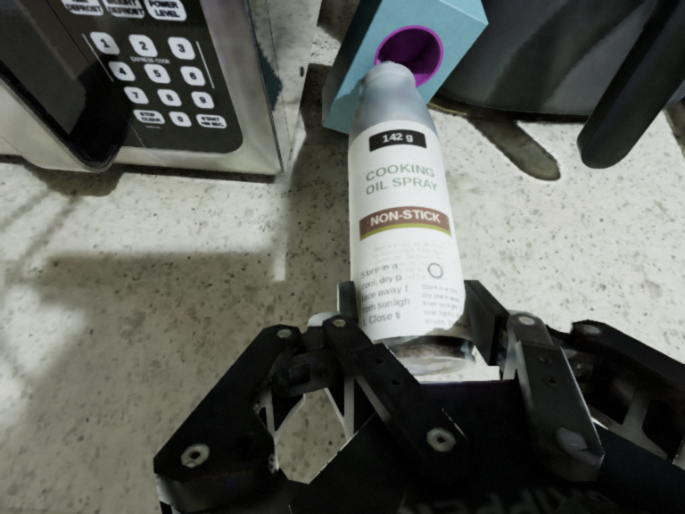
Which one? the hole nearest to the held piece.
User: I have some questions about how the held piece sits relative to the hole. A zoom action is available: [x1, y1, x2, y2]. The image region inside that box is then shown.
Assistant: [270, 0, 600, 330]
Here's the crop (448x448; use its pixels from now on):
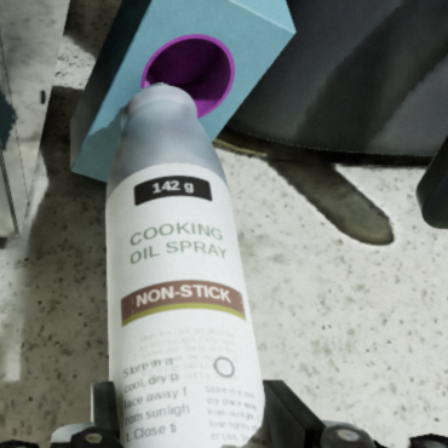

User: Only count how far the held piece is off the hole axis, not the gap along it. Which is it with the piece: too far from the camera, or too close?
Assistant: Too far from the camera, 3 mm.

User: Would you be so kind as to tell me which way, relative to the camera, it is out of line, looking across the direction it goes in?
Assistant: Away from the camera

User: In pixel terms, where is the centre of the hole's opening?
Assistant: [187, 81]

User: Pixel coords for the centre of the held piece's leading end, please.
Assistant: [157, 105]

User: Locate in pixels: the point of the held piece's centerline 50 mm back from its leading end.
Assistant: [164, 182]

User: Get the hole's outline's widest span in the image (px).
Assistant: 91 px

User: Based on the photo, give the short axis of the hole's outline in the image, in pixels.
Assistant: 75 px

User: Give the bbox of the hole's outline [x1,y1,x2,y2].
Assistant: [144, 38, 230, 118]

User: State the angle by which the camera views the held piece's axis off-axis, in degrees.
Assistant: 37.5°

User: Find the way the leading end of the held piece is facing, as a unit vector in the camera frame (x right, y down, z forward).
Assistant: [-0.01, -0.90, 0.44]

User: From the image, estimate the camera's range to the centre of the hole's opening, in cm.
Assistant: 26.8 cm

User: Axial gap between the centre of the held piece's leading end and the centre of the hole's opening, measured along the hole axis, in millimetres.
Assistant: 8 mm

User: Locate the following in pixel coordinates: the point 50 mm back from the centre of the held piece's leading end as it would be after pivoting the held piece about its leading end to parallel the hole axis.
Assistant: [165, 182]

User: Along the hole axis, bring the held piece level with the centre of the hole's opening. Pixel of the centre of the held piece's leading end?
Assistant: [156, 94]
